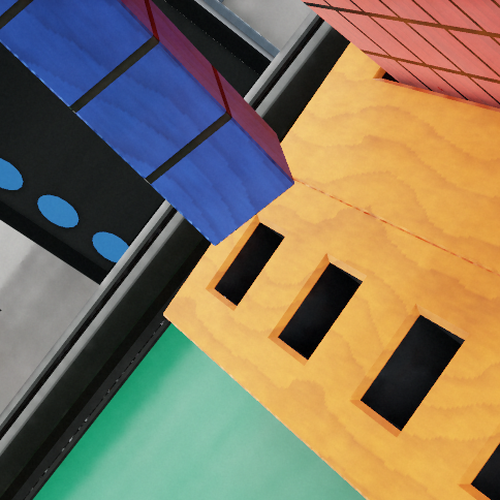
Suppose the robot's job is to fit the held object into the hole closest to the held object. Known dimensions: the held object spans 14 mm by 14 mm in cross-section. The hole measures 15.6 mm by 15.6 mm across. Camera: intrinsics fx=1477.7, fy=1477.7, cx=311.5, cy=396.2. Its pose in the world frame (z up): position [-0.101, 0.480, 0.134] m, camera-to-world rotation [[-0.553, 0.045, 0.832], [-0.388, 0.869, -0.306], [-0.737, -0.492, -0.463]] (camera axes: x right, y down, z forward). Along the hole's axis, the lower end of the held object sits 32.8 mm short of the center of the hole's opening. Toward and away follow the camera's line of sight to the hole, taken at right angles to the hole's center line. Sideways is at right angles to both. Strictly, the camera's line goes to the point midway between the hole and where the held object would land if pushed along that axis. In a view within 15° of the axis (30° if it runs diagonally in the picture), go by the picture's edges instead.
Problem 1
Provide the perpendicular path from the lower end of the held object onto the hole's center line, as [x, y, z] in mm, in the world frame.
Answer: [-3.7, 9.6, 0.0]
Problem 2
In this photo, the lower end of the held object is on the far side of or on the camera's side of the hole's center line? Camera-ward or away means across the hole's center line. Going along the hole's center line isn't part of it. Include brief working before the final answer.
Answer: Leading end at (246, 189), hole at (406, 368)
Gap along the axis ≈ 32.8 mm
Pushed straight in, it lands at (415, 313)
Its miss has a component of 25.0 px away from the camera
Scale that way ≈ 3.39 px/mm
Offset = 25.0 / 3.39 = 7.4 mm
Final answer: far side
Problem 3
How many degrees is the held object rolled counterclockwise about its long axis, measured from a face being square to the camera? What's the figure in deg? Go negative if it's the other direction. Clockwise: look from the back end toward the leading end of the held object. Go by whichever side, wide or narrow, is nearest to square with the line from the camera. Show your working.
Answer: Across its leading end, its midline runs from (208, 220) to (286, 158)
Square to the camera, that would run from (210, 226) to (283, 153)
So it's rolled about 14° clockwise
Final answer: -14
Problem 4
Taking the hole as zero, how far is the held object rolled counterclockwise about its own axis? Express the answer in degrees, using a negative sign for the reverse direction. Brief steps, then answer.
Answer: Across its leading end, its midline runs from (208, 220) to (286, 158)
Matched to the hole, that would run from (213, 228) to (280, 151)
So it's rolled about 21° clockwise
Final answer: -21
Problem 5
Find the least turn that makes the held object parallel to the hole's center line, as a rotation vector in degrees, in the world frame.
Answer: [-4, 11, 0]
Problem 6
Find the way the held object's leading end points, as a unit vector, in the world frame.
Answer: [0.19, 0.06, -0.98]
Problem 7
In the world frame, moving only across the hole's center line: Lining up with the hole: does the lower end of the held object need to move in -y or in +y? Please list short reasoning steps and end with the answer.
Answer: Move down in the image ≈ 7.1 mm, along [0.42, 0.91, 0.00]
Move away from the camera ≈ -7.4 mm, along [0.91, -0.42, 0.00]
y: 7.1 × 0.91 + -7.4 × -0.42 = 9.6 mm
Final answer: +y
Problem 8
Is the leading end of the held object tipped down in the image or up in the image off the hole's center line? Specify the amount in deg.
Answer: down, 8°
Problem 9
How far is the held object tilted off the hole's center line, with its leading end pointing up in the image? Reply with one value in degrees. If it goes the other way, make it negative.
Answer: -8
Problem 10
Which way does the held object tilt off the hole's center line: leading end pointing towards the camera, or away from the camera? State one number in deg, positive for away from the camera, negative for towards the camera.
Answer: 8
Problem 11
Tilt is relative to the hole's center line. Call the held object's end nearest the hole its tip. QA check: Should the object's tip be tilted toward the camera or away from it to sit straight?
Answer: The tip should be tilted 8° toward the camera.
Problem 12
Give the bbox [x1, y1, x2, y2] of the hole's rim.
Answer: [352, 307, 465, 433]
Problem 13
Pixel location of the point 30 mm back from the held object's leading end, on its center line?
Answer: (97, 39)
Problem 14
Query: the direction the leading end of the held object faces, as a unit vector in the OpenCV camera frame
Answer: [0.60, 0.54, 0.59]
